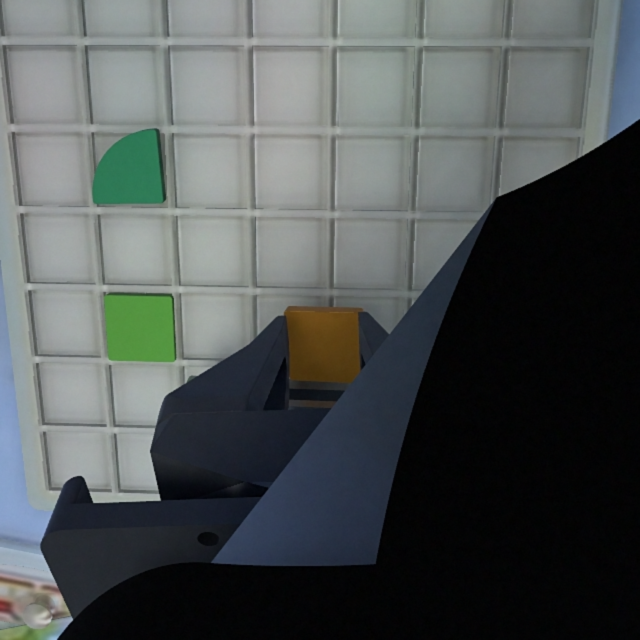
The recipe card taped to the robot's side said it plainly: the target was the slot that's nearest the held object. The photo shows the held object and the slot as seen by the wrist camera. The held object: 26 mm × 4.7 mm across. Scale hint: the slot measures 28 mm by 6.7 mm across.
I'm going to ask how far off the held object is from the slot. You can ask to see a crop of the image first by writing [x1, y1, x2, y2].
[230, 270, 390, 430]
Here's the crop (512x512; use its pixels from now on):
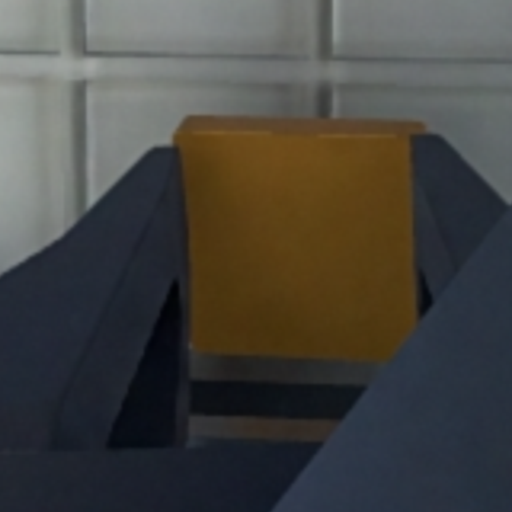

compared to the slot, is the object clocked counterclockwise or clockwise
clockwise

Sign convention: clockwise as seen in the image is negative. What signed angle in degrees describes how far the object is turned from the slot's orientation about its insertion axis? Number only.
-8

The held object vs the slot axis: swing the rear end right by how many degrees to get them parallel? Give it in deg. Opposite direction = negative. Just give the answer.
+4

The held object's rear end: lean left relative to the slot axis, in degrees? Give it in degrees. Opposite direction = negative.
+4

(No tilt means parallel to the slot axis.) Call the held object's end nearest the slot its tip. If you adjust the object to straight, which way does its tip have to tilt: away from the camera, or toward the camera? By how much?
Away from the camera, 3 degrees

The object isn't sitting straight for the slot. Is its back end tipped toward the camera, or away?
Away

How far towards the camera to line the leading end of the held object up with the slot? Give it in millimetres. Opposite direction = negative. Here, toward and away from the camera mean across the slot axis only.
+6.9

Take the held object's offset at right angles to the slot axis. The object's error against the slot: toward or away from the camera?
Away

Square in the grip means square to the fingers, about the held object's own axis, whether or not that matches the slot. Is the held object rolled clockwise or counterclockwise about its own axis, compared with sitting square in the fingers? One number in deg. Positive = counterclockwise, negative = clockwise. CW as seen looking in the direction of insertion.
-12

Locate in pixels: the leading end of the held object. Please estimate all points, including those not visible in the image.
(313, 348)

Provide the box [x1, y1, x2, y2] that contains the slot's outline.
[172, 378, 443, 424]

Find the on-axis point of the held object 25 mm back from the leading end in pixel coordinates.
(299, 134)

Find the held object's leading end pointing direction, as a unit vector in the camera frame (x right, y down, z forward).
[0.07, 0.91, 0.41]

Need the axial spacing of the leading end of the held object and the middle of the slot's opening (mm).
2.1 mm

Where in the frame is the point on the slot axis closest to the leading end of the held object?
(309, 384)

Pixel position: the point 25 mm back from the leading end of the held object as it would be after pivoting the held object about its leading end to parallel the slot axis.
(315, 140)

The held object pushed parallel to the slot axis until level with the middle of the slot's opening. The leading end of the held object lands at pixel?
(313, 365)
